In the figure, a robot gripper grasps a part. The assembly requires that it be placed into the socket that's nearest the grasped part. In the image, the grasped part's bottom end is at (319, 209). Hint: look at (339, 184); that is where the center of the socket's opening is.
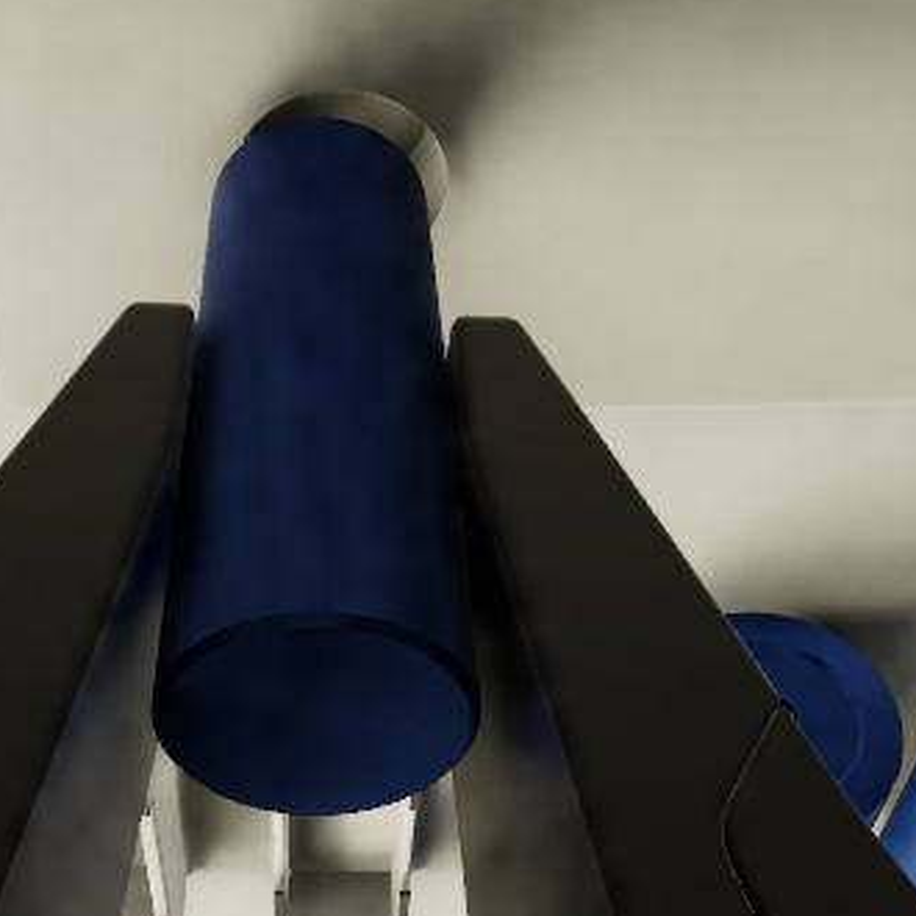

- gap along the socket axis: 4 mm
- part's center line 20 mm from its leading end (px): (319, 370)
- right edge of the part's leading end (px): (426, 208)
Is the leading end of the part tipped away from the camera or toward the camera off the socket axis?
away
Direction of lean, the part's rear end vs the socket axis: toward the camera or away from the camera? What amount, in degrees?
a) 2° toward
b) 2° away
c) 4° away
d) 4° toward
a
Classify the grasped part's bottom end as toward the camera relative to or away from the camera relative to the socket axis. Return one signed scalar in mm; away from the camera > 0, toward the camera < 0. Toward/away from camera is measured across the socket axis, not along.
0
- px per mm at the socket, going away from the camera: 10.7
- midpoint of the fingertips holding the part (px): (300, 367)
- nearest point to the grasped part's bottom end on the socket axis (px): (340, 213)
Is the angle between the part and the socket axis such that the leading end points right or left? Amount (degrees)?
0°
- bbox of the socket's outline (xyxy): [233, 91, 446, 271]
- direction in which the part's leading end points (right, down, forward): [0.07, -0.57, 0.82]
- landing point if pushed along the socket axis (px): (318, 180)
